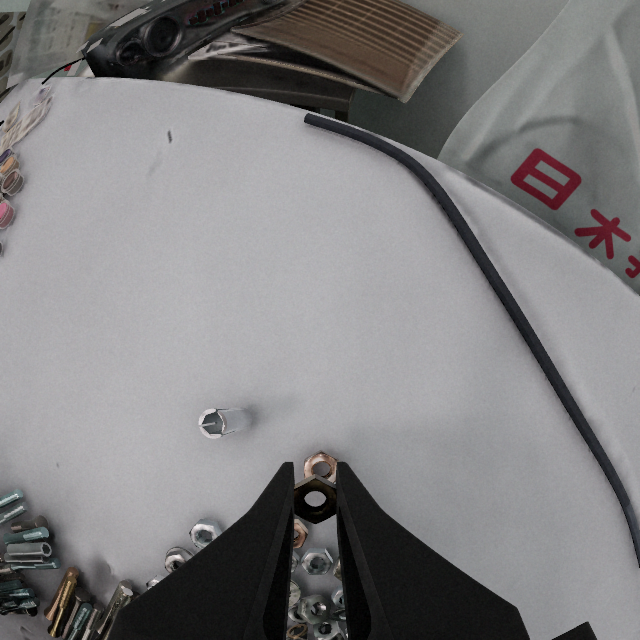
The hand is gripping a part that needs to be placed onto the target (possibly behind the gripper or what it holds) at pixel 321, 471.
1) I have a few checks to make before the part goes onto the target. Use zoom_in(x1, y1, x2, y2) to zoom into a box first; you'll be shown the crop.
zoom_in(260, 420, 380, 540)
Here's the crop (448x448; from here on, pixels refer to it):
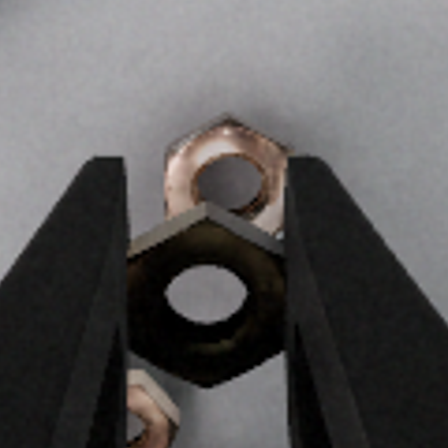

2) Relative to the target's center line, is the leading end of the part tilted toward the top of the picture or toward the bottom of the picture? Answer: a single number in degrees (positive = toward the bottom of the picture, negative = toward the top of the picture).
-1

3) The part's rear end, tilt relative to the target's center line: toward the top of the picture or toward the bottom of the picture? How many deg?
Down, 1 deg

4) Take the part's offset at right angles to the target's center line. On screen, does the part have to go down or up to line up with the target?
Up

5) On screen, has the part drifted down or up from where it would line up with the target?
Down

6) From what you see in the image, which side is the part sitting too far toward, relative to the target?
The left
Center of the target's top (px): x=230, y=190
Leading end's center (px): x=206, y=283
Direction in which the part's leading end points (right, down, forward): [-0.02, 0.22, 0.97]
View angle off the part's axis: 18 deg

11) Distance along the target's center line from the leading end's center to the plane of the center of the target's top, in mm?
Hard to tell when looking along the axis: probably 23 to 39 mm. A side view would settle it.
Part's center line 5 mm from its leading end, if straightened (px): x=206, y=298
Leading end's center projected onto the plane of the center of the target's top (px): x=205, y=204
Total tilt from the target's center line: 1 deg
